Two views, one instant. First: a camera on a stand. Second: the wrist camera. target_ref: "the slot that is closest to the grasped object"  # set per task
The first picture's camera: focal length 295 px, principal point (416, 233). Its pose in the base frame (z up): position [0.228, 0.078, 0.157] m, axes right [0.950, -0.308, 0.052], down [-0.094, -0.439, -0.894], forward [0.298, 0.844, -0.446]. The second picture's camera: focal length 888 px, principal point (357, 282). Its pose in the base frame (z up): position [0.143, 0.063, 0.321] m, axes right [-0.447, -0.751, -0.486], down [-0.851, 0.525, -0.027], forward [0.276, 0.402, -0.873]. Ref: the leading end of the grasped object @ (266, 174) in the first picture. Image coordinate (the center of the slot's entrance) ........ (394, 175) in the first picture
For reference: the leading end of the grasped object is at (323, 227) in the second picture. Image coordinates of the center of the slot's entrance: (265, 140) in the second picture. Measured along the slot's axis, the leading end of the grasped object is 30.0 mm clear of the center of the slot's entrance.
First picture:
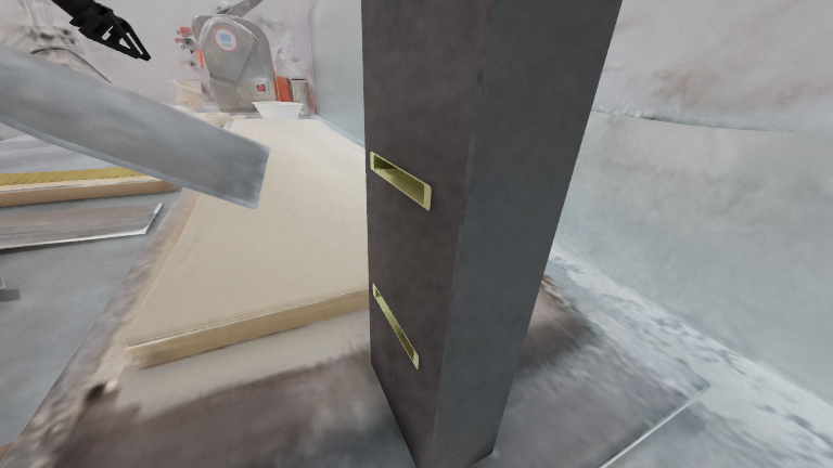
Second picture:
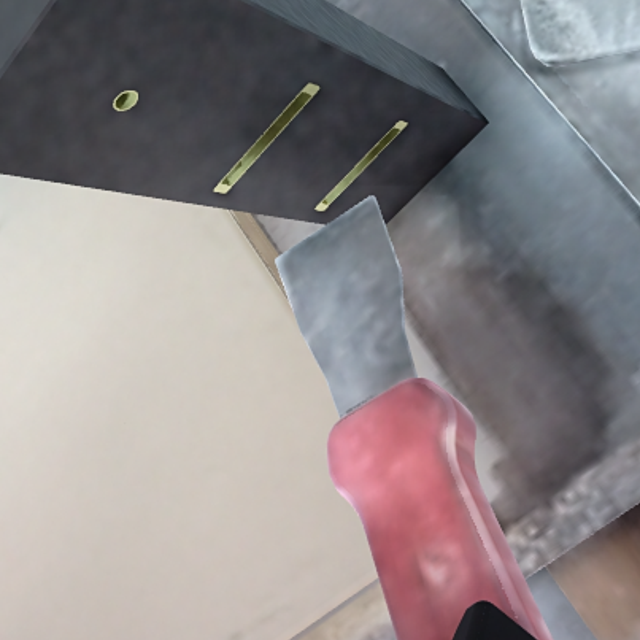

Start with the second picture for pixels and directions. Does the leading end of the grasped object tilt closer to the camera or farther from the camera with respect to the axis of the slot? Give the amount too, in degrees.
Farther, 25 degrees
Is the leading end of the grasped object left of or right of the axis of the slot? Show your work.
Leading end at (323, 227), slot at (265, 140)
Gap along the axis ≈ 30.0 mm
Pushed straight in, it lands at (258, 139)
Its miss has a component of 5.0 px left
Scale that way ≈ 3.94 px/mm
Offset = 5.0 / 3.94 = 1.3 mm
Final answer: Left
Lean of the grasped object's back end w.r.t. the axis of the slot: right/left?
Left
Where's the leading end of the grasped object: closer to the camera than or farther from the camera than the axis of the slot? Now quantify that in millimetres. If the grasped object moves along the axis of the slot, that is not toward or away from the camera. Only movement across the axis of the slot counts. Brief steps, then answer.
The second picture: leading end at (323, 227), slot at (265, 140)
The first picture: leading end at (266, 174), slot at (394, 175)
Let g be the gap along the axis, d the offset away from the second picture's camera, and s the offset to the right in the second picture
s ≈ -1.3 mm
In the second picture it looks 24.7 mm out along the axis: 0.86 g + 0.5 d = 24.7
In the first picture it looks -2.6 mm across the axis (down is positive): 0.78 d + 0.62 s = -2.6
Solving: g = 30.1 mm, d = -2.3 mm
Final answer: Closer, 2.3 mm
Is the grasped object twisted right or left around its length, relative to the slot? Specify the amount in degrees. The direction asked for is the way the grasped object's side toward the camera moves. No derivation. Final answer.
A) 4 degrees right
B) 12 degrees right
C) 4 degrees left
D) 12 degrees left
B
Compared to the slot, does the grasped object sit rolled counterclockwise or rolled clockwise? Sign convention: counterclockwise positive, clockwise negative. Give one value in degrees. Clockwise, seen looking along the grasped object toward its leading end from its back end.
-12
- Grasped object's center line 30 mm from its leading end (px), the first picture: (67, 100)
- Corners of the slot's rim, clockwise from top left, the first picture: (373, 154), (424, 184), (423, 205), (373, 169)
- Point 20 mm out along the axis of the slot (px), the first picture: (315, 182)
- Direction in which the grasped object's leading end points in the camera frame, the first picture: [0.78, 0.28, 0.56]
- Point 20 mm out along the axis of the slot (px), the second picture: (307, 197)
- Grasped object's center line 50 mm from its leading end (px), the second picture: (378, 385)
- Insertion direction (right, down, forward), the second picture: [-0.56, -0.76, 0.33]
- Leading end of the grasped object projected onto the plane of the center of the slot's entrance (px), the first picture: (394, 165)
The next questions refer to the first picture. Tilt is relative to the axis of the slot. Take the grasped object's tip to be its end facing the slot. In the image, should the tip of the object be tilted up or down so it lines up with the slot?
up
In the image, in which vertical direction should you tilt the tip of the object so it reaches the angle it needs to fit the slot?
Up
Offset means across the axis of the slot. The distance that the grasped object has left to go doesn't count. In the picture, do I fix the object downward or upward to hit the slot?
Fix it downward in the picture.
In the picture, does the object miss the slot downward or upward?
It misses upward in the picture.
